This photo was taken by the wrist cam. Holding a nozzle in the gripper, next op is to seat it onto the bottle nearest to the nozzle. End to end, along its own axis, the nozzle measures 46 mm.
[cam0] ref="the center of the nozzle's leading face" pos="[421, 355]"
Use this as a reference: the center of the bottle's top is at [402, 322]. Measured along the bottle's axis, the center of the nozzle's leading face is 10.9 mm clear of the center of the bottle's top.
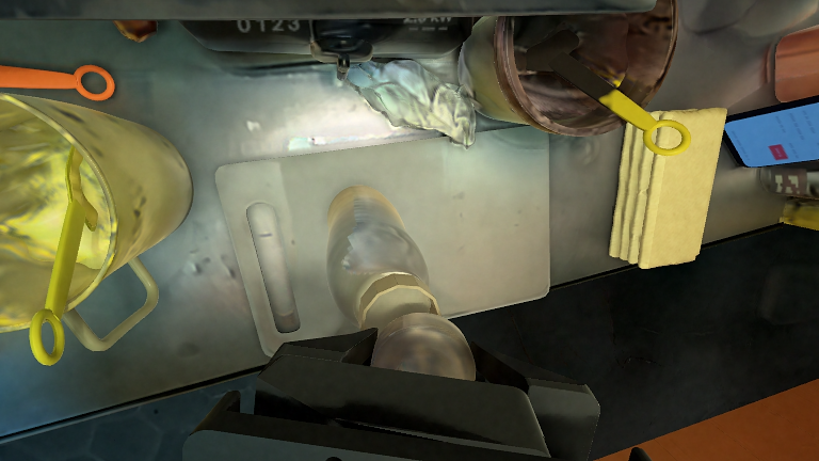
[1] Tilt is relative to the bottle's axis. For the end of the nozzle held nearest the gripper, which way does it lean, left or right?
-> left
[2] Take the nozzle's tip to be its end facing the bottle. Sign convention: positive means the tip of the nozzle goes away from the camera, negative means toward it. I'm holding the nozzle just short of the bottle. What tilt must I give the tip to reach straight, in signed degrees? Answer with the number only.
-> -12
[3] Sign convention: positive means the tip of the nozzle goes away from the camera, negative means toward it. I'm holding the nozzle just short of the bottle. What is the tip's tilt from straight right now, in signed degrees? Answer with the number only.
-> 12
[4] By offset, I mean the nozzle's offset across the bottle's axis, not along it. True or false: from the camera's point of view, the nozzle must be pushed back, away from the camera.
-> False
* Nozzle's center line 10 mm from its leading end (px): [420, 366]
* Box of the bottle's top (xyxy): [360, 285, 440, 358]
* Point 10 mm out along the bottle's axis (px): [406, 333]
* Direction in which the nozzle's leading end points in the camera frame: [0.05, -0.15, 0.99]
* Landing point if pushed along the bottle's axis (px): [416, 342]
